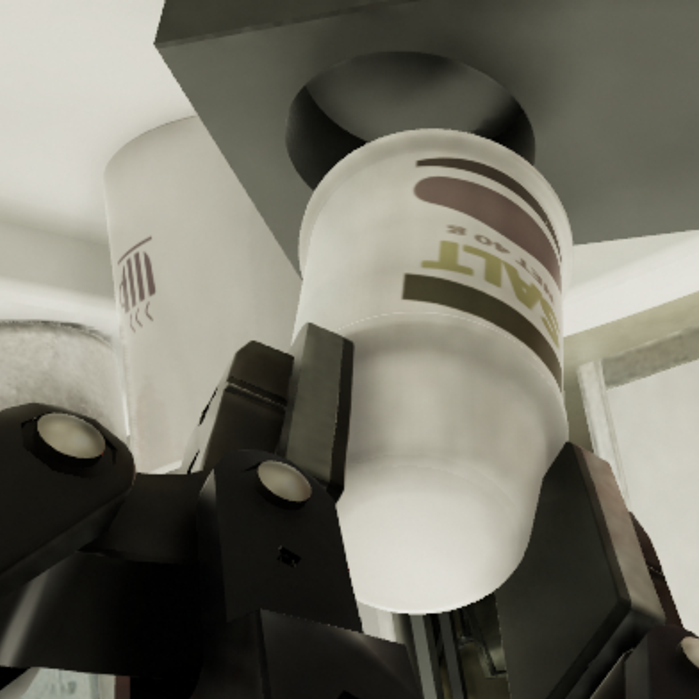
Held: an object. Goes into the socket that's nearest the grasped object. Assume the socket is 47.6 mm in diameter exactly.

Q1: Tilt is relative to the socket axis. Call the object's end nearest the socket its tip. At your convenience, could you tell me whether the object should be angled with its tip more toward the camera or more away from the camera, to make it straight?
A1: Toward

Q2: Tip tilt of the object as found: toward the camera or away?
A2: As found, the tip is tilted 21° away from the camera.

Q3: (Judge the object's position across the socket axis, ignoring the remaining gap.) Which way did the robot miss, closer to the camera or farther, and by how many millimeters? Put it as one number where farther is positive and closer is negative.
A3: -10 mm

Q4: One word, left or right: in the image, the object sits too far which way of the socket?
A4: right

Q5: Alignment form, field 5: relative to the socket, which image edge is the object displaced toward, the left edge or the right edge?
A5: Right edge
